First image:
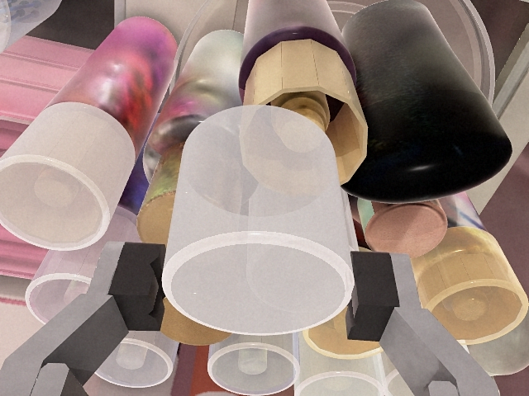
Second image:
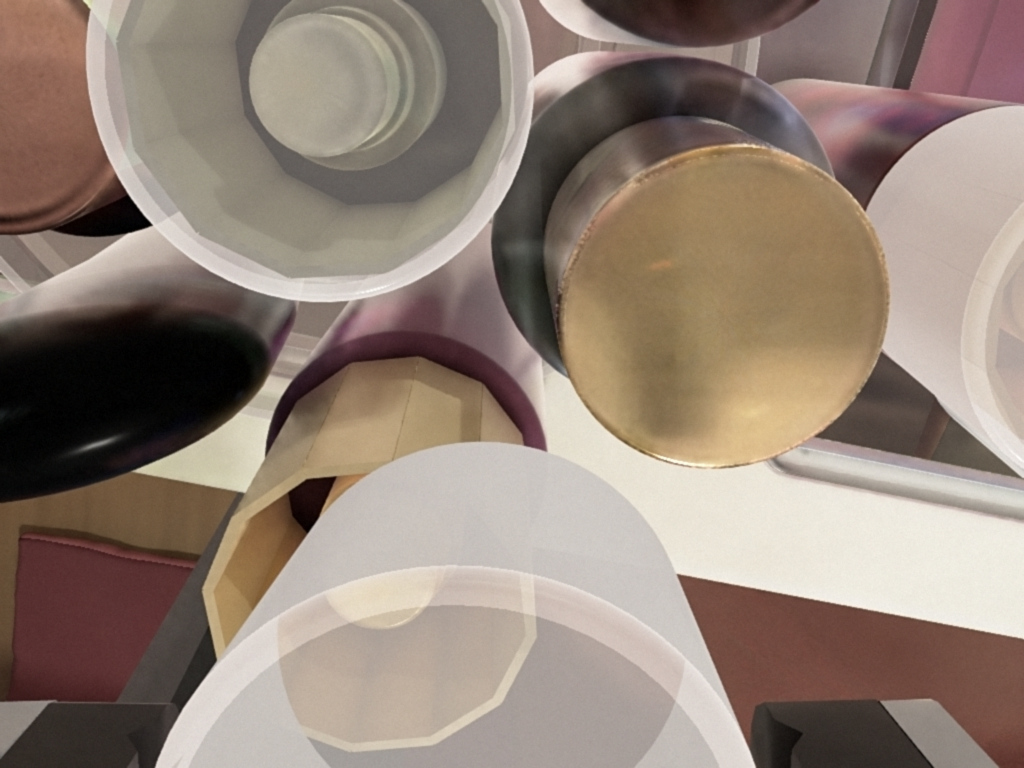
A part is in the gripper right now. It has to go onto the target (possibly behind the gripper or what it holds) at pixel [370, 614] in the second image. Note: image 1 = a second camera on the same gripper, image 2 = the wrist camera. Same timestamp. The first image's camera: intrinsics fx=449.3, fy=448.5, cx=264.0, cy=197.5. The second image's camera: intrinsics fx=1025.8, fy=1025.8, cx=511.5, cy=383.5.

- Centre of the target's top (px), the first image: (303, 146)
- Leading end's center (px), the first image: (258, 167)
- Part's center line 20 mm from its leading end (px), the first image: (257, 215)
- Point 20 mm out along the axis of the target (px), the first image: (306, 181)
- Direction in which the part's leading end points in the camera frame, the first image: [0.01, -0.74, 0.67]
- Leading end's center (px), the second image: (482, 641)
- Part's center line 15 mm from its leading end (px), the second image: (477, 697)
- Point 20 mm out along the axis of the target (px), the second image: (348, 710)
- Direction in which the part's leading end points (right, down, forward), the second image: [0.00, -0.14, 0.99]
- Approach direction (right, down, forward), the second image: [-0.01, -0.32, 0.95]
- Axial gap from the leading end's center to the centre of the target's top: 9.7 mm
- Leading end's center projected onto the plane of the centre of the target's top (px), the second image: (483, 599)
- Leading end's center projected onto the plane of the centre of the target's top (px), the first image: (259, 151)
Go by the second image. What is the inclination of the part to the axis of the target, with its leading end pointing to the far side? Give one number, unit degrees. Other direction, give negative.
10.1
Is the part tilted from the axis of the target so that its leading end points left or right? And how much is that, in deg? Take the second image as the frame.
2.1° right
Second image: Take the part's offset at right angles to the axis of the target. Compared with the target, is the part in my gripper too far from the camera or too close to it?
It's too close to the camera.
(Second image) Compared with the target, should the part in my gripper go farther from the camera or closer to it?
It should go farther from the camera.
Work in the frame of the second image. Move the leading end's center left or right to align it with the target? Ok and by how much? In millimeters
14.1 mm left
